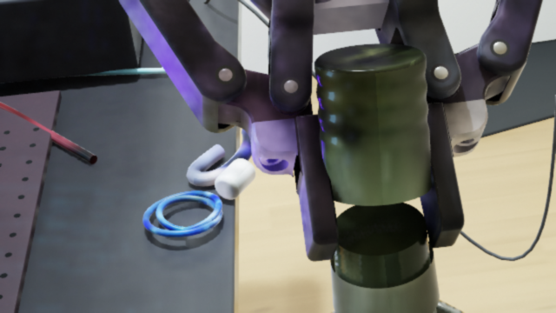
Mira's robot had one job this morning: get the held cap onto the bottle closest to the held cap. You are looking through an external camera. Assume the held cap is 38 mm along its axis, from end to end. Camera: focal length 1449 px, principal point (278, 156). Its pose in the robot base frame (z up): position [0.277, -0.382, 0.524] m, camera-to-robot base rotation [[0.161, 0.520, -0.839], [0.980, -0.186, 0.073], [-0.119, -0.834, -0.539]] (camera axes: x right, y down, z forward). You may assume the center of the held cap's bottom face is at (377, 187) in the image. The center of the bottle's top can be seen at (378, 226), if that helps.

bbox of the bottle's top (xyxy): [331, 199, 425, 255]
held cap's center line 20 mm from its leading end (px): (373, 119)
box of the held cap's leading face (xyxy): [323, 170, 432, 205]
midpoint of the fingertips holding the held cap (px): (386, 245)
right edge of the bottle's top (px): (426, 222)
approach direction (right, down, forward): [0.12, 0.83, 0.54]
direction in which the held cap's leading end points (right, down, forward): [0.08, 0.95, 0.30]
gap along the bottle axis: 1.52 cm
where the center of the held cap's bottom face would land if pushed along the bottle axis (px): (381, 231)

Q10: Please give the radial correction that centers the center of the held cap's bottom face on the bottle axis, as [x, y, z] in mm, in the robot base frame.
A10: [-2.2, -0.4, 0.0]

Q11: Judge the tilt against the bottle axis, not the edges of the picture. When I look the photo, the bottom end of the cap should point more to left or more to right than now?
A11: right

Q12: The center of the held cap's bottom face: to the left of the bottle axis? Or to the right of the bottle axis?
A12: right

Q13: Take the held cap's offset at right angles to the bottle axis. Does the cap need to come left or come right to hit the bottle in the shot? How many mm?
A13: Left, 0.7 mm

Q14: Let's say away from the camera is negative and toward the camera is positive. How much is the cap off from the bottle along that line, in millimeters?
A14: +2.1 mm

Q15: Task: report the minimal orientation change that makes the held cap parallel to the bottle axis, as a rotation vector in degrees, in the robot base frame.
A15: [5, 15, 0]

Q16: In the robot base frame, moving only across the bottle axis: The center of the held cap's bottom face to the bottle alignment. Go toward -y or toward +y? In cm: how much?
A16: -y, 0.04 cm

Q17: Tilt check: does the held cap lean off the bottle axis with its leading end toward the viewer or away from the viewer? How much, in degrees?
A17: toward, 15.5 degrees

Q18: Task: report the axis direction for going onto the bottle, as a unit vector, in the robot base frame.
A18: [0.00, 0.00, -1.00]
